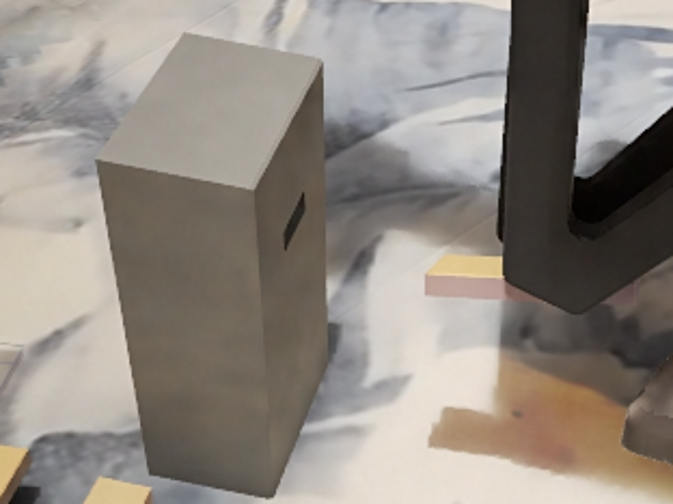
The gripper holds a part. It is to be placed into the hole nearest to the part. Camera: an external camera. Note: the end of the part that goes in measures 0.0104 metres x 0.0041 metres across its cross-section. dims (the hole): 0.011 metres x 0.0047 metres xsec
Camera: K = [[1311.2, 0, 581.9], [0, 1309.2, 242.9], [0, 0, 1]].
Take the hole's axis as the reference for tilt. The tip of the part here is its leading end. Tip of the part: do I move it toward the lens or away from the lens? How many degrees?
Toward the lens, 4°
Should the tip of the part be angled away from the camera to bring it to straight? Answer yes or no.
no
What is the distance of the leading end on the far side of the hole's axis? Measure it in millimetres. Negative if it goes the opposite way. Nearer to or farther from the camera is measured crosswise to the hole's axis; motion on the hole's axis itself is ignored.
+4.8
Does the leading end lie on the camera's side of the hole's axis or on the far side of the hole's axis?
far side
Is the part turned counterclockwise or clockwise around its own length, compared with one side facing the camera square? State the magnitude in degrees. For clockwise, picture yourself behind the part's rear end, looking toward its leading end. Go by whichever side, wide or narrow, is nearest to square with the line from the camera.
counterclockwise, 20 degrees
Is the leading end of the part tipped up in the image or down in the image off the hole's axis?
down
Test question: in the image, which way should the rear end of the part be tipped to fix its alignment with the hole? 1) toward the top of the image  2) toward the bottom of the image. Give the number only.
2
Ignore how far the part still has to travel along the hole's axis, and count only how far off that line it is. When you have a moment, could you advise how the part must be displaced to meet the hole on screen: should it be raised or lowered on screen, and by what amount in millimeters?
Raised, 4.3 mm
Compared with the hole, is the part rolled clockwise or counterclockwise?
clockwise
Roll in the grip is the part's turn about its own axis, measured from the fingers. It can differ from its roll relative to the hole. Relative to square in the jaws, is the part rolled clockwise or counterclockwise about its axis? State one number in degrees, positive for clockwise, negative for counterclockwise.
+9
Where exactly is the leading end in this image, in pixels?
(431, 274)
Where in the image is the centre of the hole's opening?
(294, 220)
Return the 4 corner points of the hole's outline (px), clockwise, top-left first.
(304, 188), (305, 210), (284, 253), (283, 232)
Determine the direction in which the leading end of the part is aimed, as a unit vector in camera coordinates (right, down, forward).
[-0.99, -0.04, 0.10]
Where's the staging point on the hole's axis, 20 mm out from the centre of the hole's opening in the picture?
(414, 244)
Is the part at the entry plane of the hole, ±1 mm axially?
no
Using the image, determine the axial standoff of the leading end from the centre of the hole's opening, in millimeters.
22.9 mm
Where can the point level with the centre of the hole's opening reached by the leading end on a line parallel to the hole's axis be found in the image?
(296, 247)
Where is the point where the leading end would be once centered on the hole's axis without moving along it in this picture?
(432, 247)
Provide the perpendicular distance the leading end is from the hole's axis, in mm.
6.5 mm
